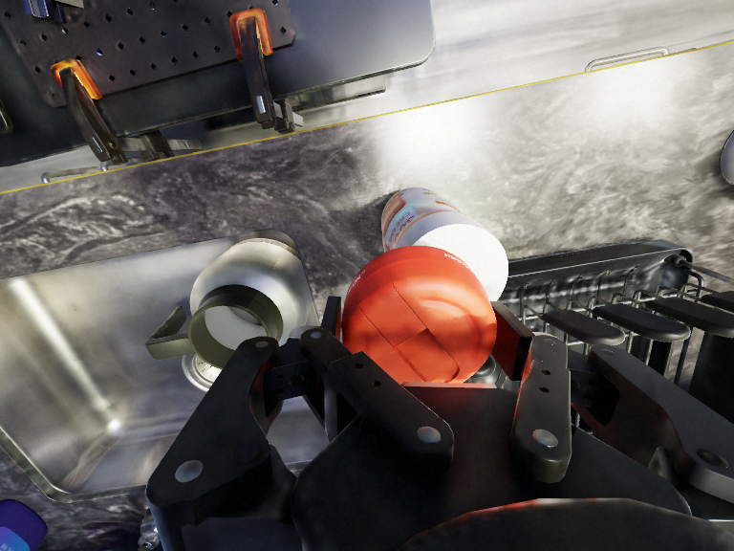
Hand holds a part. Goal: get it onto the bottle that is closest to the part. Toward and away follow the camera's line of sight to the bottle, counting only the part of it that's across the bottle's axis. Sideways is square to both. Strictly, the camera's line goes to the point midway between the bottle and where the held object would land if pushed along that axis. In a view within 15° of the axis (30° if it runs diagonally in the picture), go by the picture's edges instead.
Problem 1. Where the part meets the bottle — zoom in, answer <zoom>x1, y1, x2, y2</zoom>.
<zoom>210, 120, 540, 450</zoom>
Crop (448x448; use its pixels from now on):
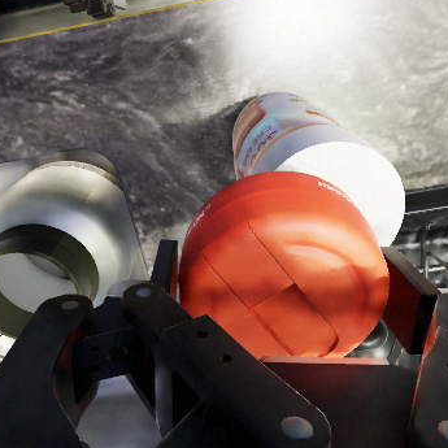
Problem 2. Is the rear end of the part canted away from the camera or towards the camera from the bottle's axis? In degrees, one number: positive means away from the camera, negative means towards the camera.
6
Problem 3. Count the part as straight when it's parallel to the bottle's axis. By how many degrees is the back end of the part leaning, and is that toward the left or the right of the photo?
3°, toward the left.
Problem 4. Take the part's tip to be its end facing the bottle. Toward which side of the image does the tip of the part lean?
Right
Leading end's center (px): x=272, y=255
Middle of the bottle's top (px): x=328, y=217
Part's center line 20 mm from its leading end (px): x=280, y=287
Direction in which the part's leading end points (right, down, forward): [-0.01, -0.49, 0.87]
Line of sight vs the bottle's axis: 29°
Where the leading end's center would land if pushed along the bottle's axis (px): x=266, y=234
